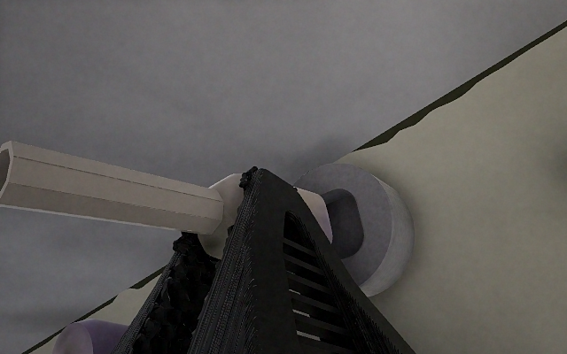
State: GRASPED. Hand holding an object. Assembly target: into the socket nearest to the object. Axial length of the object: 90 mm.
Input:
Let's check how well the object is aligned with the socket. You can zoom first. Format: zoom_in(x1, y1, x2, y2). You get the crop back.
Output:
zoom_in(90, 4, 440, 354)
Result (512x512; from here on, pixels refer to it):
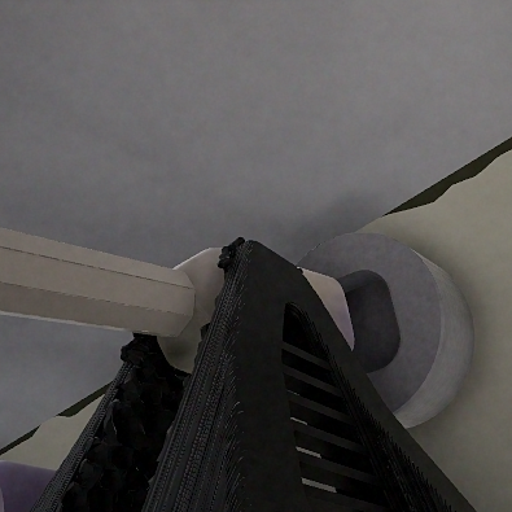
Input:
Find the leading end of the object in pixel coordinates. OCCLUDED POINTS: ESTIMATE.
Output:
(317, 331)
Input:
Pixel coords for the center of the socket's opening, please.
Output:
(348, 325)
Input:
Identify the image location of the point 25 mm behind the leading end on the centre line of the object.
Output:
(240, 316)
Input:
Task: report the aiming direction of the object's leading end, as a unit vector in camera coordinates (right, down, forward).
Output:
[0.65, 0.21, 0.73]
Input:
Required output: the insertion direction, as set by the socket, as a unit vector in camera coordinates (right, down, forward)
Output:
[0.56, 0.25, 0.79]
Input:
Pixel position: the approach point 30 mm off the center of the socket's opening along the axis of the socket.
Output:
(272, 299)
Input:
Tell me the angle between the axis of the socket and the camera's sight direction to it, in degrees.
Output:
29.9
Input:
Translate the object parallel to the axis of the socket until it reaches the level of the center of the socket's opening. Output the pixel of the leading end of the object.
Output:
(322, 332)
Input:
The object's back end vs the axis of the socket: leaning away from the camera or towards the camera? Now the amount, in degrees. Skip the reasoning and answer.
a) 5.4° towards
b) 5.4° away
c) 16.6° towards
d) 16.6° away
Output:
b
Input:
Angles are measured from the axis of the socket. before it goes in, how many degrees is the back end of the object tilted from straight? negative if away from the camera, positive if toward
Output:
-5.4°
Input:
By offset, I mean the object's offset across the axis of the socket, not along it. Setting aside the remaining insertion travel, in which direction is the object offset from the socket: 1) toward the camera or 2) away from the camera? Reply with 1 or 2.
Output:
2
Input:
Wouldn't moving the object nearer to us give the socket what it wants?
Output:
Yes
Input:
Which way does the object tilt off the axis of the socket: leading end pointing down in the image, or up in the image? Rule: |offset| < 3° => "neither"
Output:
Up
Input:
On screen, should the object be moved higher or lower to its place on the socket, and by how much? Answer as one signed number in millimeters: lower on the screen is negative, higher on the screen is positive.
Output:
+3.3 mm
